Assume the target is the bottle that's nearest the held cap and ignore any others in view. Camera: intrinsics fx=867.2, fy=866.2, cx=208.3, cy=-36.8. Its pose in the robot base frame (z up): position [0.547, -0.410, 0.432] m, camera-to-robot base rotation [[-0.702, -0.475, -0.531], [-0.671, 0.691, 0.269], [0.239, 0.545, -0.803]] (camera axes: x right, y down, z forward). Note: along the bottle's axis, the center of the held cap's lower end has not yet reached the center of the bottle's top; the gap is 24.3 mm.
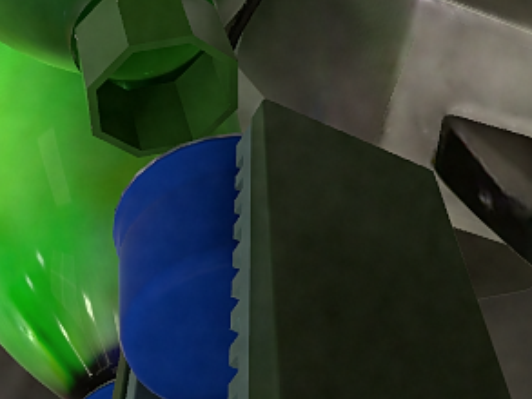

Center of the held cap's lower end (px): x=231, y=223
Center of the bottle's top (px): x=164, y=99
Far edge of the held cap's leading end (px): x=252, y=299
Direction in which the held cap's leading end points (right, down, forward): [-0.08, -0.50, 0.86]
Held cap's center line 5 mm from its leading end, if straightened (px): x=241, y=253
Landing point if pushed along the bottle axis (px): x=191, y=101
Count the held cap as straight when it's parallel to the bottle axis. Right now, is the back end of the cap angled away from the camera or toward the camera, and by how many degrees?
Toward the camera, 6.0 degrees
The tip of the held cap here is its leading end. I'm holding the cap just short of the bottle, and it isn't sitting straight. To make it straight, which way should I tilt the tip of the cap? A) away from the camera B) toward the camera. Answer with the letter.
B
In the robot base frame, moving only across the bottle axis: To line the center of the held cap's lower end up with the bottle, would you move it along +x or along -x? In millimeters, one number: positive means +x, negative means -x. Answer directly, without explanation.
4.0
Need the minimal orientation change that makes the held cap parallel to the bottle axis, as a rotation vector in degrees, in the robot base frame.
[3, -10, 0]
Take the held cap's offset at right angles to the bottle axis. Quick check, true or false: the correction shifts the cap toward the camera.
True
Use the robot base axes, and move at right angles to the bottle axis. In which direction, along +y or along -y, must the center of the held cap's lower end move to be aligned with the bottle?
+y
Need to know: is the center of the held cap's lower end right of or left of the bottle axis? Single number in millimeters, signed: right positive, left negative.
3.7
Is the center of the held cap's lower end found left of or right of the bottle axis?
Right
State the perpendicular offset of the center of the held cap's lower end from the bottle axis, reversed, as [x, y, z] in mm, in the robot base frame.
[4.0, 1.8, 0.0]
